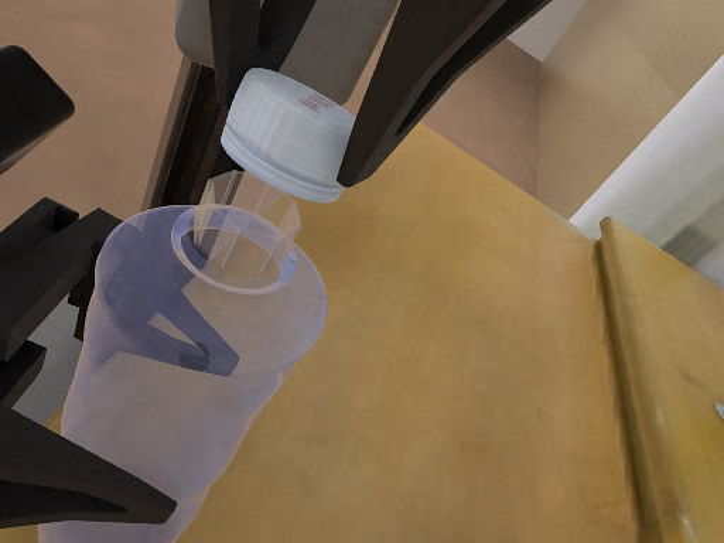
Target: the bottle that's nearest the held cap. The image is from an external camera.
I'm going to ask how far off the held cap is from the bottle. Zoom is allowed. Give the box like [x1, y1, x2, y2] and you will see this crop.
[120, 20, 430, 330]
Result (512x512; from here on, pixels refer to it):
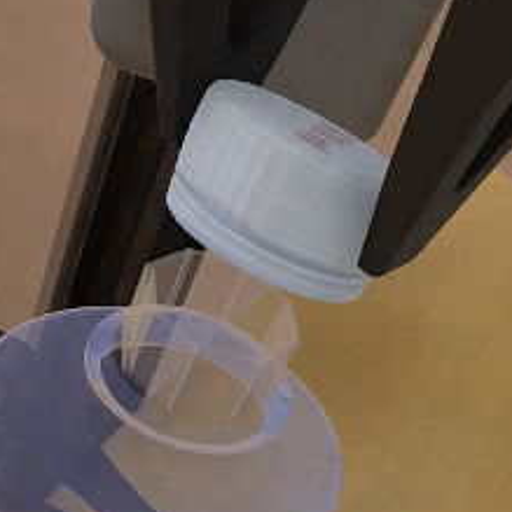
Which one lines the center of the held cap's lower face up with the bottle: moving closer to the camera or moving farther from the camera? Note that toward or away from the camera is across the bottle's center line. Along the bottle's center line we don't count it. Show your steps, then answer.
Lower end at (266, 245), bottle at (224, 303)
Gap along the axis ≈ 16.2 mm
Pushed straight on, it lands at (230, 322)
Its miss has a component of 15.4 px closer to the camera
Scale that way ≈ 3.59 px/mm
Offset = 15.4 / 3.59 = 4.3 mm
So: Farther
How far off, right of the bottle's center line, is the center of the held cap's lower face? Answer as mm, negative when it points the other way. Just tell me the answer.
2.1
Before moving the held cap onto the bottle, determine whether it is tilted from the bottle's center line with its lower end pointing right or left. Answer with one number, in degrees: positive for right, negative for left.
-1
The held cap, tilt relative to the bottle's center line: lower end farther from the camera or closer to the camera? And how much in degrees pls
Closer, 14°
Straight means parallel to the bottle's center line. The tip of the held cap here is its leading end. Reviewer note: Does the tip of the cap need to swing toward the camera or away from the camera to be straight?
The tip needs to swing 14° away from the camera.
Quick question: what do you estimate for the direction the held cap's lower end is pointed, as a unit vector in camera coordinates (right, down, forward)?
[-0.49, 0.79, 0.38]
